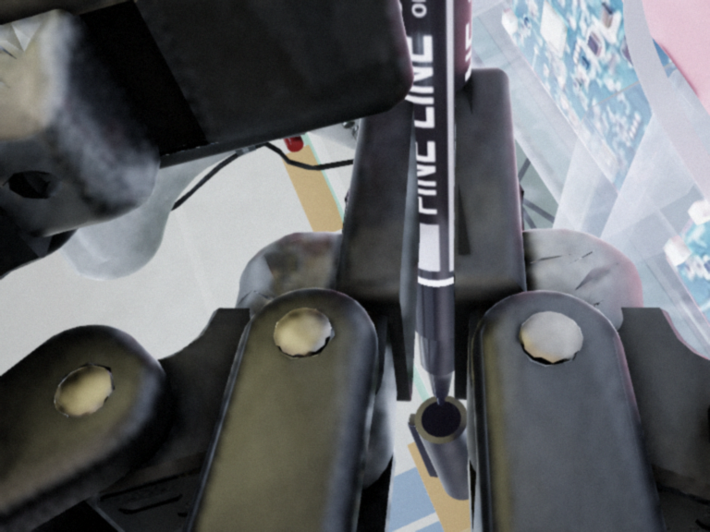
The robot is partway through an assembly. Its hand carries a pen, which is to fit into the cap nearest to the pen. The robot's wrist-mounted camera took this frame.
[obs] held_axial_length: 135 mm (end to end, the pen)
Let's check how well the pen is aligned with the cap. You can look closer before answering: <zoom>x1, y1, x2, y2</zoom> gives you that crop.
<zoom>360, 300, 520, 460</zoom>
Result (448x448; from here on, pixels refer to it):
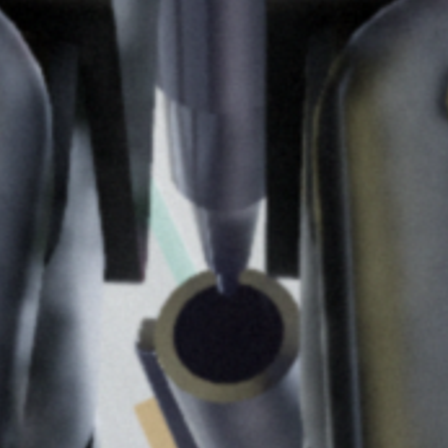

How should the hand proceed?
Swing the pen's back end 9 degrees to the left and 3 degrees nearer to the camera, pivoting on its leading end. Move the pen 1.4 mm nearer to the camera. Then slide it straight in.

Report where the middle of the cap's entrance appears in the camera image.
[228, 332]

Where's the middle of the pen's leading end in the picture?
[228, 293]

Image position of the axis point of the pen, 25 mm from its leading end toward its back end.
[221, 69]

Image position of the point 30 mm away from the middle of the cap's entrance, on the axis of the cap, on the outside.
[149, 104]

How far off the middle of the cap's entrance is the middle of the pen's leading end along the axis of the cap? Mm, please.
2.8 mm

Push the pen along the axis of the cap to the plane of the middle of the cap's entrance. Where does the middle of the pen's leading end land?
[234, 311]

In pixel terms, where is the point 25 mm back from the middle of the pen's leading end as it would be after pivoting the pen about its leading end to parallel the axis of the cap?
[164, 101]
